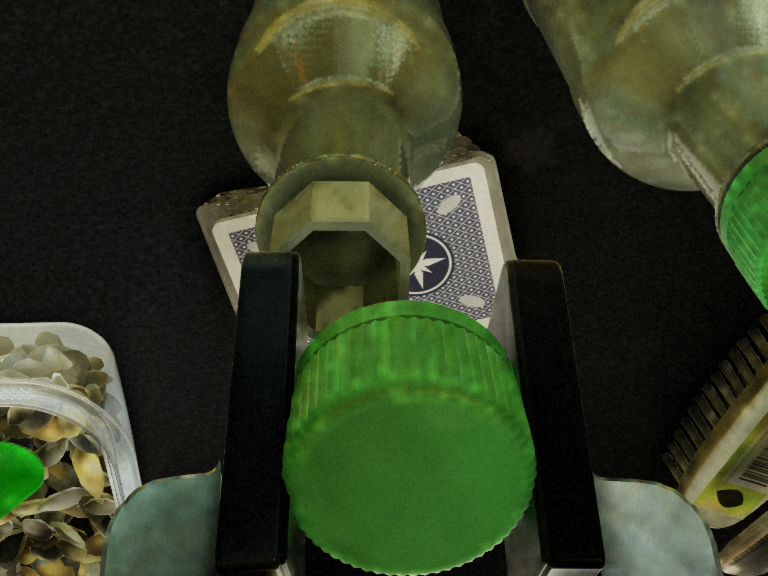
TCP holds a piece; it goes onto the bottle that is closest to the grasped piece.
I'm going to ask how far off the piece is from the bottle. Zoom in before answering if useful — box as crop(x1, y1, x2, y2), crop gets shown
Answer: crop(150, 106, 620, 576)
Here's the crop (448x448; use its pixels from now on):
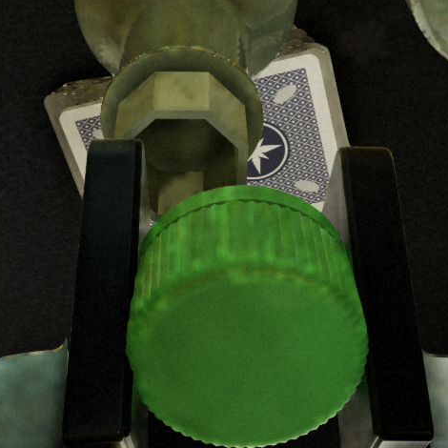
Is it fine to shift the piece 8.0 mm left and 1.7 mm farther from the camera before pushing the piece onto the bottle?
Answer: Not yet. Tilt the piece's rear end 5° farther from the camera, pivoting on its leading end. Then make that move, and slide it straight on.
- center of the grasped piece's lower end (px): (241, 278)
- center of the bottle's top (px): (179, 168)
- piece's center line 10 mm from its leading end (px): (245, 330)
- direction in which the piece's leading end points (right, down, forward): [-0.03, -0.47, 0.88]
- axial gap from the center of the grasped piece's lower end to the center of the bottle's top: 27.1 mm
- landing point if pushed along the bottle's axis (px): (233, 158)
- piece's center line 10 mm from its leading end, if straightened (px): (244, 336)
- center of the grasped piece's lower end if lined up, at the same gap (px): (176, 290)
